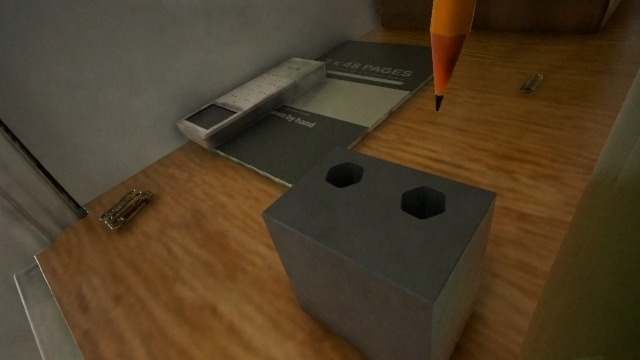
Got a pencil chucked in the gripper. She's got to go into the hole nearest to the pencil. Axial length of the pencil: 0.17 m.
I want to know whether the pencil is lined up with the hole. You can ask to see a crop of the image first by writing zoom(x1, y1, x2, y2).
zoom(320, 0, 630, 310)
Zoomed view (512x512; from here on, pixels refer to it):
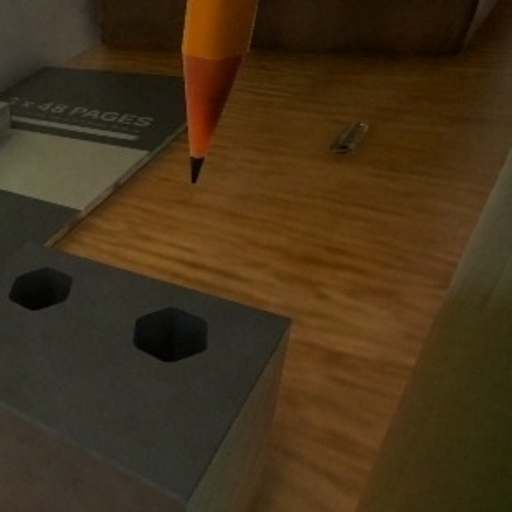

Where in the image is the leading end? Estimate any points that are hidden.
(193, 183)

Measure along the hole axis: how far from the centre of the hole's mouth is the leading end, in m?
0.029 m

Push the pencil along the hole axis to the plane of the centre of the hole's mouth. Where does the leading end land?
(187, 342)

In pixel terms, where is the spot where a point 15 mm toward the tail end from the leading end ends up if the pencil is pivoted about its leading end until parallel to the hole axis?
(197, 66)

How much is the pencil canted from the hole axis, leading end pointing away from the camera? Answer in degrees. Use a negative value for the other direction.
0.8

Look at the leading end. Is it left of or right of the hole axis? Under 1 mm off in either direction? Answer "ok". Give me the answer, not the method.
Right

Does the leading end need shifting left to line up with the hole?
Yes

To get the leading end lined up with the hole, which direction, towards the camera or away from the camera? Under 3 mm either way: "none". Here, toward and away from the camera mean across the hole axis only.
none

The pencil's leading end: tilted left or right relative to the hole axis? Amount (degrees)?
5.4° left

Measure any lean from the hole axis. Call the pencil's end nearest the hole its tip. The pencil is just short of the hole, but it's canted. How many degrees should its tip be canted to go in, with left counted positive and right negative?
-5.4°
